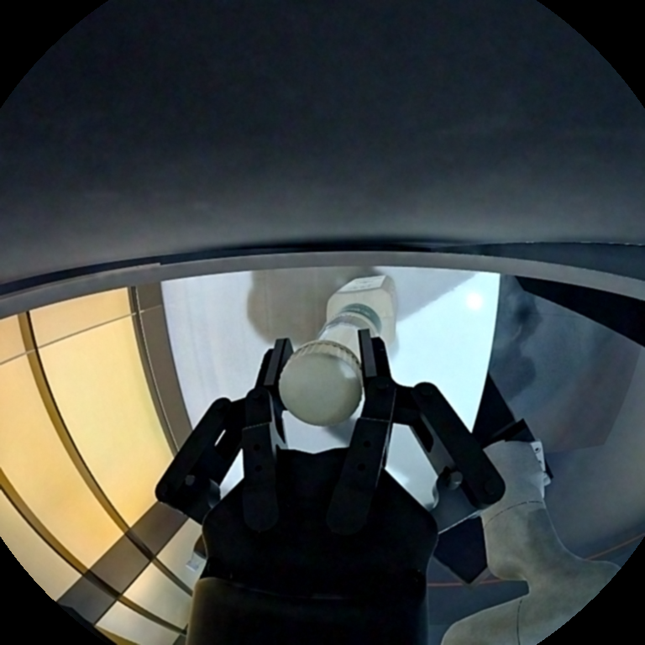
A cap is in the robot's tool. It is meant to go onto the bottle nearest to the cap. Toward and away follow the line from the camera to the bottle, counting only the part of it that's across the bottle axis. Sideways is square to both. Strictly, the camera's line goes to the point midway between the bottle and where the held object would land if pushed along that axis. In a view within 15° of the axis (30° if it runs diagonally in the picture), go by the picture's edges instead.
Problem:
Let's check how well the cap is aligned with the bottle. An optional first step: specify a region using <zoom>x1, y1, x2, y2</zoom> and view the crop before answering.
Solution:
<zoom>280, 290, 420, 430</zoom>
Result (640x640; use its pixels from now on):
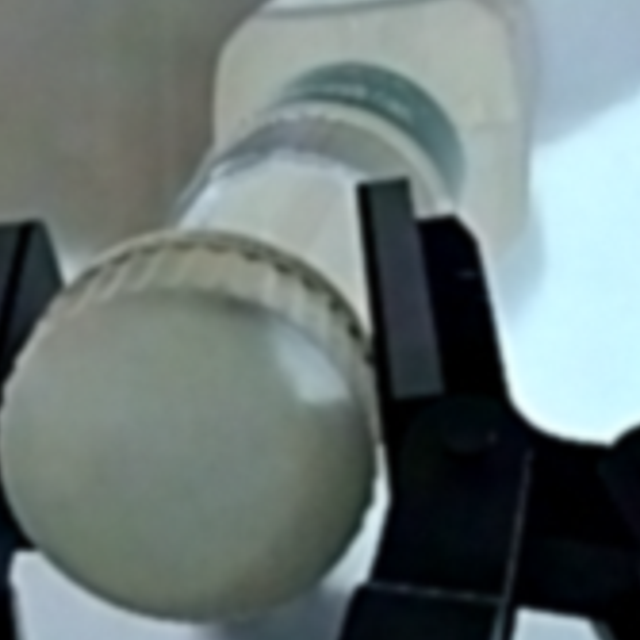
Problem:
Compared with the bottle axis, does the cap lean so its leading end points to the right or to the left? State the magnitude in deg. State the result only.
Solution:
6° left
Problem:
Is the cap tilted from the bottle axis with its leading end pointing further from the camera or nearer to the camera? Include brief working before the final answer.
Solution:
Leading end at (204, 397)
10 mm back along its center line: (193, 432)
If it were straight, that would be at (179, 437)
The difference has a component of 10.8 px nearer to the camera
At about 7.63 px/mm, that's 10.8 / 7.63 = 1.4 mm
Its back end leans asin(1.4 / 10) = 8° that way, so its leading end points further from the camera
Answer: Further
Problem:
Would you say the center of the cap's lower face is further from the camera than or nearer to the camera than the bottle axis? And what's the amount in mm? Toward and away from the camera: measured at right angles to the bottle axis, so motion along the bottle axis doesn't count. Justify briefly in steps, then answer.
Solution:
Leading end at (204, 397), bottle at (291, 283)
Gap along the axis ≈ 32.0 mm
Pushed straight on, it lands at (267, 295)
Its miss has a component of 22.8 px further from the camera
Scale that way ≈ 6.51 px/mm
Offset = 22.8 / 6.51 = 3.5 mm
Answer: 3.5 mm further
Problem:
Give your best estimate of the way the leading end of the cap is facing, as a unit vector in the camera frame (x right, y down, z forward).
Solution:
[0.12, -0.20, 0.97]
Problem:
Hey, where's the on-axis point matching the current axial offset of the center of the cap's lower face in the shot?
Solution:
(233, 383)
